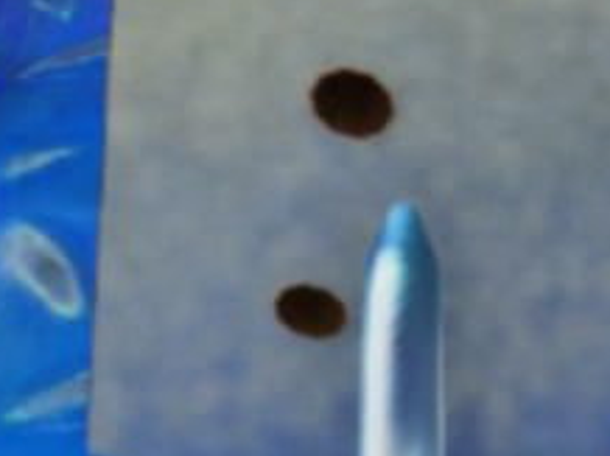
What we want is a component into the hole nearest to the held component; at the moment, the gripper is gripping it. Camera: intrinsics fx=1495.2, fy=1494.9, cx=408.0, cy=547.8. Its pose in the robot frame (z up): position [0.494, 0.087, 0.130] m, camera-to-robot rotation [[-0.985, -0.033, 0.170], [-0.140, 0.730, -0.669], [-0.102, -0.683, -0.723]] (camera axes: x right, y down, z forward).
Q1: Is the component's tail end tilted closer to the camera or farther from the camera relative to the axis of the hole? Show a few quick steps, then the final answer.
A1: If it were straight, the component would be seen about 36° from end-on
It's seen about 44° from end-on
Its tail end leans 44 - 36 = 8° farther from the camera, so its leading end points closer to the camera
=> Farther
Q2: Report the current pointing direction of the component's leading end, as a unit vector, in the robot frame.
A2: [0.12, -0.98, 0.17]
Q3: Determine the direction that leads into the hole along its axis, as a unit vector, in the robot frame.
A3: [0.00, -1.00, 0.00]
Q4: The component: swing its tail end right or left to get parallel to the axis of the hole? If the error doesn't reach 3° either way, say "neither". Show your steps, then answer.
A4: Leading end at (403,212)
20 mm back along its center line: (402,409)
If it were straight, that would be at (362,377)
The difference has a component of 48.7 px right
At about 14.08 px/mm, that's 48.7 / 14.08 = 3.5 mm
Its tail end leans asin(3.5 / 20) = 10° that way, so its leading end points left
=> Left
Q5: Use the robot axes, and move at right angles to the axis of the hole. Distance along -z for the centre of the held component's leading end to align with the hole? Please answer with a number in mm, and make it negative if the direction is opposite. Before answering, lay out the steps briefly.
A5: Move right ≈ -6.5 mm, along [-0.94, 0.00, -0.35]
Move farther from the camera ≈ 3.6 mm, along [0.35, 0.00, -0.94]
z: -6.5 × -0.35 + 3.6 × -0.94 = -1.1 mm
=> 1.1
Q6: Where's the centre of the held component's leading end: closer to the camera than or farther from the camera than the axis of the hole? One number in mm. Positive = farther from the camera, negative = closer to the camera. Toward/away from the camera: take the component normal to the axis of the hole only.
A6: -3.6
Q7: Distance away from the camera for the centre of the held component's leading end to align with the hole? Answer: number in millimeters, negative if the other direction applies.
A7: 3.6
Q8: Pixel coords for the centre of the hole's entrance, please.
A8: (352,104)
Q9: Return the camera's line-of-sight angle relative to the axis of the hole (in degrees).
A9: 32°
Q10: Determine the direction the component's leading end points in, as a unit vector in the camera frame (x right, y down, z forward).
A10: [0.00, -0.83, 0.55]
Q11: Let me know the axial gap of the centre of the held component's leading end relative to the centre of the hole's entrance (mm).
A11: 18.2 mm
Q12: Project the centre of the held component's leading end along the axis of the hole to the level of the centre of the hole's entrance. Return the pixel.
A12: (432,91)
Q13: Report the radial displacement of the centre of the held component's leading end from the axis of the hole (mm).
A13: 7.4 mm
